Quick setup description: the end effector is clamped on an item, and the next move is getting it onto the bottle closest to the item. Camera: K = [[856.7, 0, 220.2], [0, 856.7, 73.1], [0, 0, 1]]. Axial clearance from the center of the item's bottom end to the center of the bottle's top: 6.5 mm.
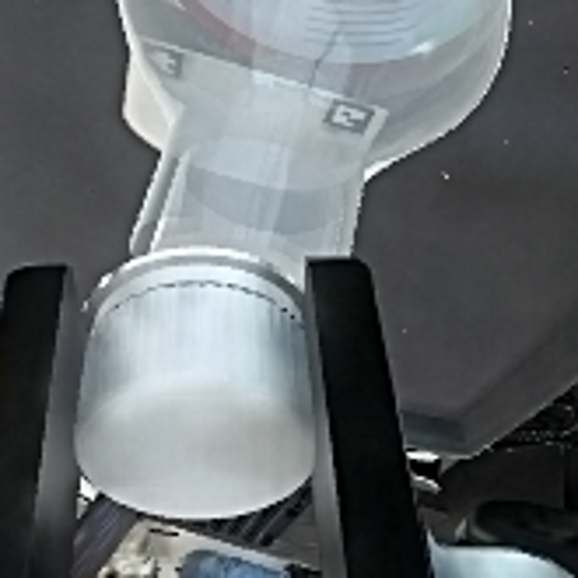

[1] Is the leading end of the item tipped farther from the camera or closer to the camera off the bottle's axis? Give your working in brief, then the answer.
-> If it were straight, the item would be seen about 69° from end-on
It's seen about 51° from end-on
Its rear end leans 69 - 51 = 18° closer to the camera, so its leading end points farther from the camera
Final answer: Farther

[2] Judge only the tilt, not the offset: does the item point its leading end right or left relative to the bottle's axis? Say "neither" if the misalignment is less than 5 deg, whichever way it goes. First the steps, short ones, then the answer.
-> Leading end at (199, 326)
10 mm back along its center line: (198, 402)
If it were straight, that would be at (176, 411)
The difference has a component of 19.2 px right
At about 9.26 px/mm, that's 19.2 / 9.26 = 2.1 mm
Its rear end leans asin(2.1 / 10) = 12° that way, so its leading end points left
Final answer: Left
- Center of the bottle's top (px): (235, 282)
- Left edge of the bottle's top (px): (147, 257)
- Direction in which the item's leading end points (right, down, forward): [-0.01, -0.57, 0.82]
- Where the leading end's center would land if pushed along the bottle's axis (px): (213, 276)
